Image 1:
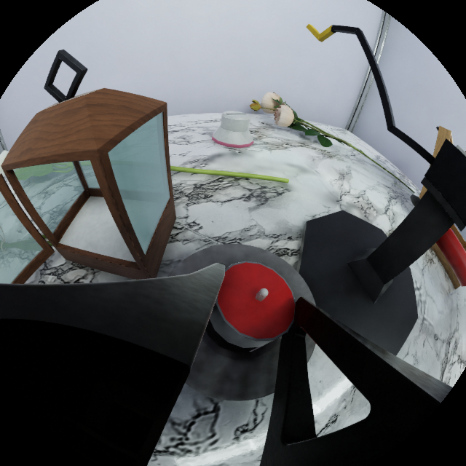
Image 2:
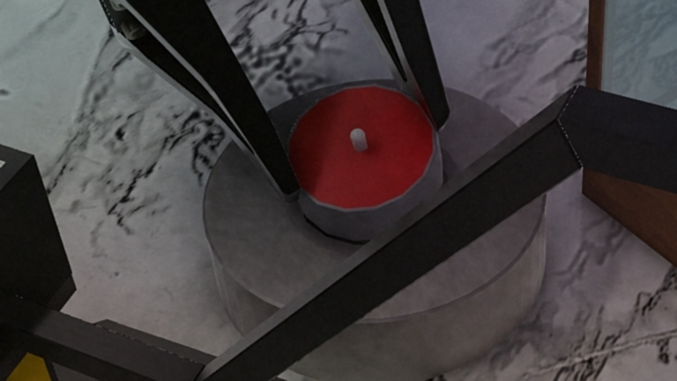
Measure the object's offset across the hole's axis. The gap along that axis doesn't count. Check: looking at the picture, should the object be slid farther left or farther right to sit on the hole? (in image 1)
Farther left
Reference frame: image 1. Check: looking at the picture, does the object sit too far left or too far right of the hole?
Too far right
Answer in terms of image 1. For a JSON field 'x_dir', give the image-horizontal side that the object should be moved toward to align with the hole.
left
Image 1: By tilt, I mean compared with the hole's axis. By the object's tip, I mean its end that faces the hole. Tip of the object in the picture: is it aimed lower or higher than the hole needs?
lower
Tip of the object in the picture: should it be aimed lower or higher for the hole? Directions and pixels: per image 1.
higher
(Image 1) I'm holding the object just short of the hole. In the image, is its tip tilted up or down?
Down
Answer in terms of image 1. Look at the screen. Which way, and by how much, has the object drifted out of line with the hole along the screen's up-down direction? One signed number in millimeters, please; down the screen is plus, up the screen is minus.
-1 mm
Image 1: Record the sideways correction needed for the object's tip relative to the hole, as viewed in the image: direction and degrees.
Right, 11°
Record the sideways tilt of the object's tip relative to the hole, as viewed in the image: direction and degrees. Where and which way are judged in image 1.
Left, 11°
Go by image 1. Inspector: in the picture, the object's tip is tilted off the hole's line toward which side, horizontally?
Left
